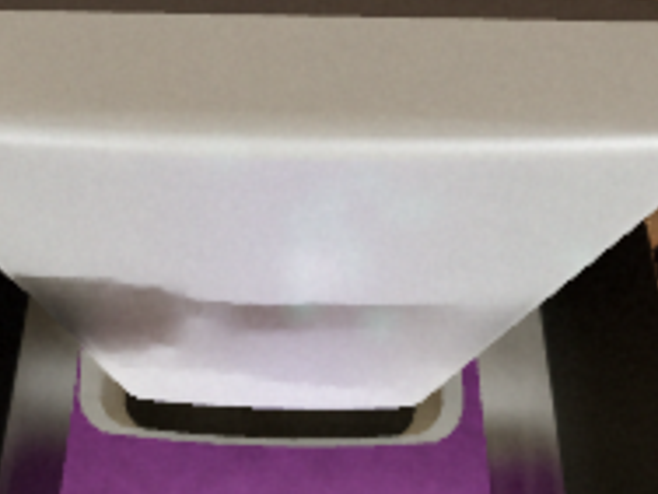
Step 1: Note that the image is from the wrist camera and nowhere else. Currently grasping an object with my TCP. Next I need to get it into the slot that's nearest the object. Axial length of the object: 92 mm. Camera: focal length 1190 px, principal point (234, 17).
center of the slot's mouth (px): (270, 377)
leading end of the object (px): (274, 370)
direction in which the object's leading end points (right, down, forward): [0.03, 0.39, 0.92]
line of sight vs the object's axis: 6.7°

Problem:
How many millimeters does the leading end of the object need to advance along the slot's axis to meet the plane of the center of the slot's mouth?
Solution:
Unclear when looking along the axis: roughly 2 to 16 mm. A side view would help.
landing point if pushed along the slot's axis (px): (274, 374)

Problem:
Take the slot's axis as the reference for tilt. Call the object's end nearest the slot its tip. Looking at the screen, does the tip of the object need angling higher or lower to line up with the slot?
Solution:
Higher

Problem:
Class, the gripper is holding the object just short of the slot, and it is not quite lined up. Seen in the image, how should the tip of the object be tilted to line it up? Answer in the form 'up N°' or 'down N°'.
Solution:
up 3.1°
